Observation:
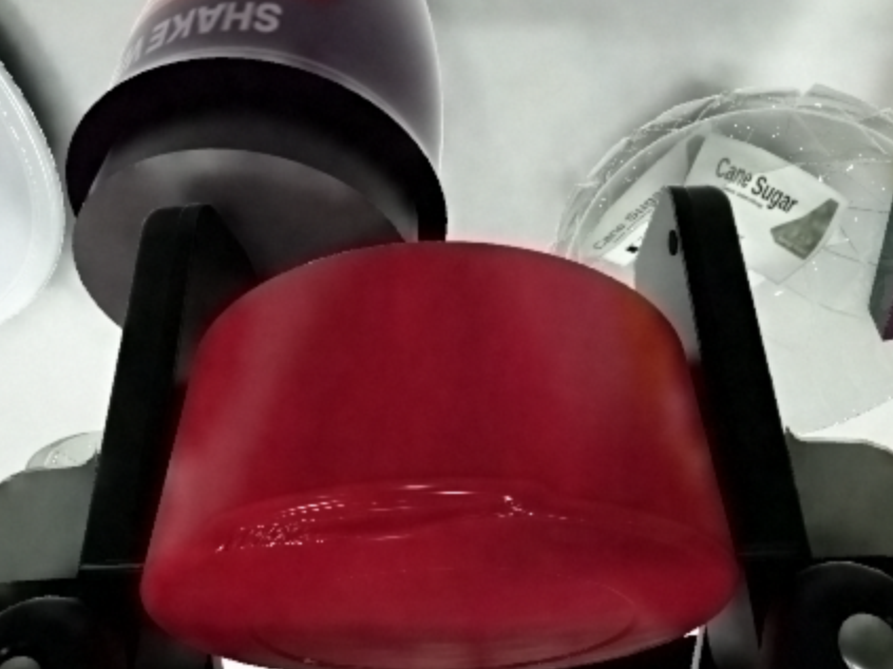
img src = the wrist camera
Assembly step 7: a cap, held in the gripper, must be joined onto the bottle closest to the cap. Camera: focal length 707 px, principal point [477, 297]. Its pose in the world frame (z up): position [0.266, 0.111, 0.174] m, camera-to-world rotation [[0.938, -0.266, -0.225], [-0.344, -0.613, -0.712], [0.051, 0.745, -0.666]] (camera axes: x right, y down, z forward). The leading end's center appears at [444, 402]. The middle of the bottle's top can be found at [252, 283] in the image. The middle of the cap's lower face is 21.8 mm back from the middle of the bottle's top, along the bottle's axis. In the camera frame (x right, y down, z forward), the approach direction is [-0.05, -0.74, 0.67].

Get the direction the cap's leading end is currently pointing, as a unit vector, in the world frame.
[0.03, 0.04, -1.00]
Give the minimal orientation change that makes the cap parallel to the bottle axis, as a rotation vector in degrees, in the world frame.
[-2, 2, 0]
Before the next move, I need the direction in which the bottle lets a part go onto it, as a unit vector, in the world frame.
[0.00, 0.00, -1.00]
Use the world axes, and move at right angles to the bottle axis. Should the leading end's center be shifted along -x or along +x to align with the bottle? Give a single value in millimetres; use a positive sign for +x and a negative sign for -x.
-24.1
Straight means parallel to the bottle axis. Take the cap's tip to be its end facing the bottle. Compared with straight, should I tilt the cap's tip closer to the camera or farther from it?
Farther from the camera.
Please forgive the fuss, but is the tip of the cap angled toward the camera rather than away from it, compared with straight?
Yes
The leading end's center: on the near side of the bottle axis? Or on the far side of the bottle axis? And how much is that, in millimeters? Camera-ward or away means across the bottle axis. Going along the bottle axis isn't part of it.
8.8 mm to the near side
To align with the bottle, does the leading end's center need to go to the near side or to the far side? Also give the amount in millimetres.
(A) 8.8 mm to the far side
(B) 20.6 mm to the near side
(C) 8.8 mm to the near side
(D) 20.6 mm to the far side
A
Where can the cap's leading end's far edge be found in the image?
[411, 498]
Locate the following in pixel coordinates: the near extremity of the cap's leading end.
[498, 240]
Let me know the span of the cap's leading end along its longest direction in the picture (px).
492
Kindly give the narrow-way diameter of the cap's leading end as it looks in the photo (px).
261
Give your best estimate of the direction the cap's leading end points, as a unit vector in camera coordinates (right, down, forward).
[-0.04, -0.78, 0.63]
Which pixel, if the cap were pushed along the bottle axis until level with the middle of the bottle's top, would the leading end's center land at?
[440, 255]
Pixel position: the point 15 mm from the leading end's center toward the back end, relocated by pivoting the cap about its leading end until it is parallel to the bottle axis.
[447, 542]
